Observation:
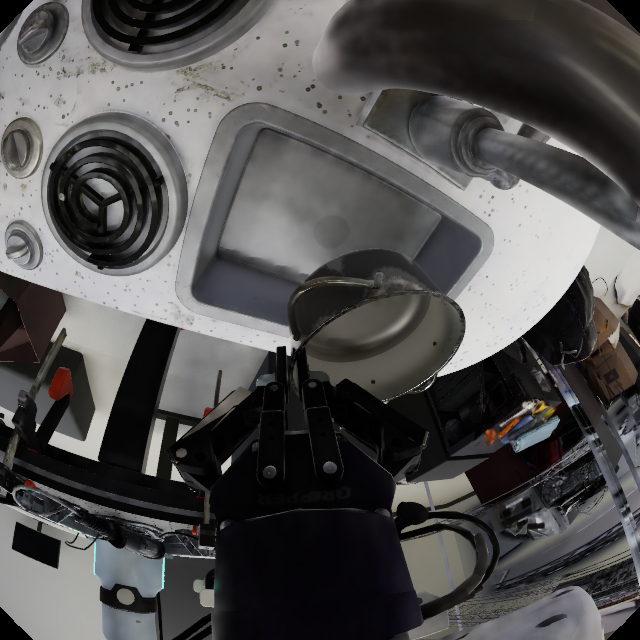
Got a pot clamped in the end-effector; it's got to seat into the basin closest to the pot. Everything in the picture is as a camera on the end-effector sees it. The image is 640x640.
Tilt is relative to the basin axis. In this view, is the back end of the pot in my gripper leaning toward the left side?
No

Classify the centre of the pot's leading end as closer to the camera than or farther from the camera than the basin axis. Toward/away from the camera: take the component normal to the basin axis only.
farther

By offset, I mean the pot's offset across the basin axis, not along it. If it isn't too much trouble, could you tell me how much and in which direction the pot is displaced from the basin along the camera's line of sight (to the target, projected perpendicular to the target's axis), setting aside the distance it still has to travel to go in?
26.3 mm away from the camera

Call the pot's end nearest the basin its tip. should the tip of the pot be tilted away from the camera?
yes

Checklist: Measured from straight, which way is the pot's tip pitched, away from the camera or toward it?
The tip is pitched 5° toward the camera.
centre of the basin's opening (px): (342, 266)
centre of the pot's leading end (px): (358, 303)
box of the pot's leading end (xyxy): [295, 250, 415, 344]
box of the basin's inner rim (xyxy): [187, 116, 488, 355]
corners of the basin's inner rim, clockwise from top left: (243, 116), (488, 242), (395, 355), (187, 300)
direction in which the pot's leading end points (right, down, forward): [-0.19, -0.71, 0.68]
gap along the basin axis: 20.8 mm
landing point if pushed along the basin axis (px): (353, 288)
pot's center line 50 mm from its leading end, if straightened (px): (372, 348)
